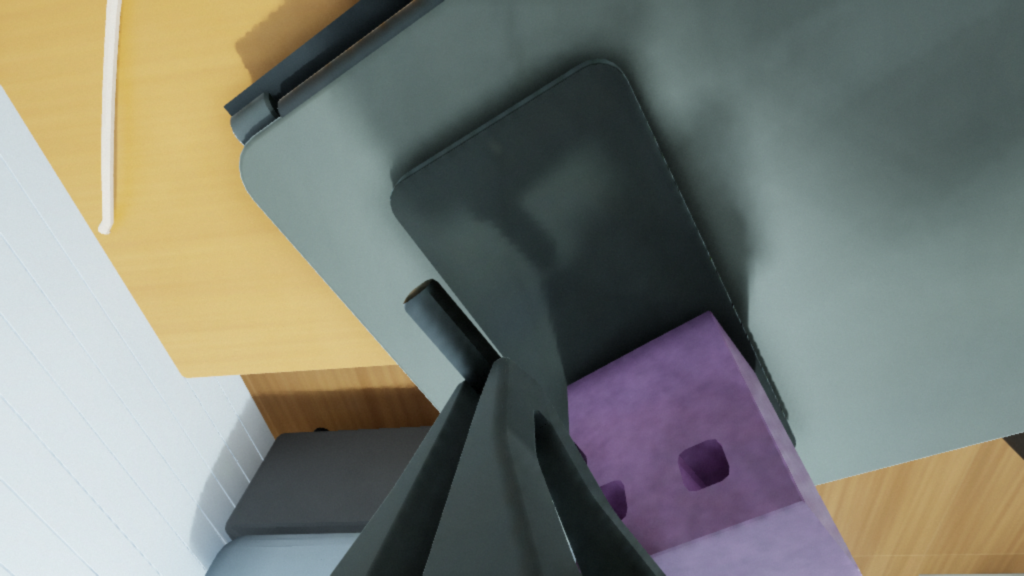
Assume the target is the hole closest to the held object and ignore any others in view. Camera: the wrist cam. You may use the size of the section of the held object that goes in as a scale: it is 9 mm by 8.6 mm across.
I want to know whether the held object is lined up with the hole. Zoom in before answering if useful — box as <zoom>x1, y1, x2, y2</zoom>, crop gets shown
<zoom>540, 440, 650, 550</zoom>
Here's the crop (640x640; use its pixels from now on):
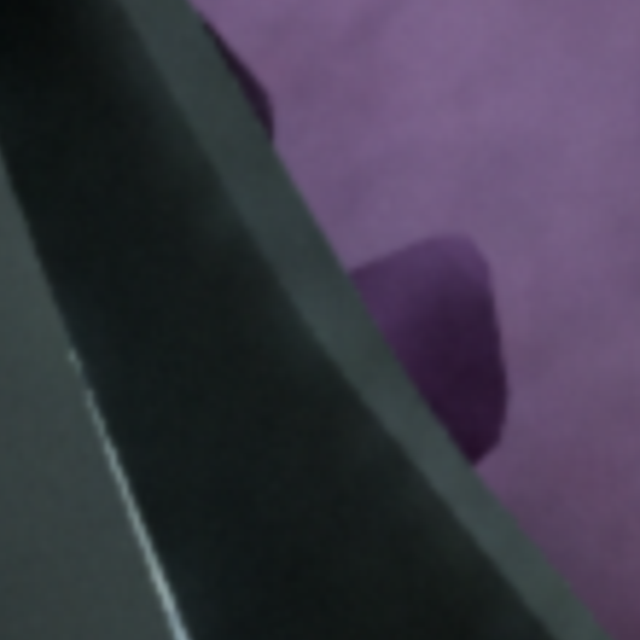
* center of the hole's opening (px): (386, 375)
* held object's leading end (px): (202, 193)
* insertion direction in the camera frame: [0.63, 0.68, 0.37]
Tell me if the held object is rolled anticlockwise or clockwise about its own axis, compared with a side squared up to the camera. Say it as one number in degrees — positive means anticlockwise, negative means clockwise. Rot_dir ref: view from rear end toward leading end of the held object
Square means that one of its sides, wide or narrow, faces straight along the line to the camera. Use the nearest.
-27
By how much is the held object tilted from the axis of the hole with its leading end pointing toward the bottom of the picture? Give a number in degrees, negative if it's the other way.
+5
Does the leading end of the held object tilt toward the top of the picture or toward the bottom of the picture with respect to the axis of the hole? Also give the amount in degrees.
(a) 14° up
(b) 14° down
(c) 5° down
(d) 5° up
c
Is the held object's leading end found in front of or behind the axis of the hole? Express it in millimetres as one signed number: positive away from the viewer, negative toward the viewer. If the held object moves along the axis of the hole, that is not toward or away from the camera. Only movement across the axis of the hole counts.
+0.4
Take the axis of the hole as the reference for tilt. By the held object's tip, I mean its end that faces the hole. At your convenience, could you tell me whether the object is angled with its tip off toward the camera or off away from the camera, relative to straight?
Toward
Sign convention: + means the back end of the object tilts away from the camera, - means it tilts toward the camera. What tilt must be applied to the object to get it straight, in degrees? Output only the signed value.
-8
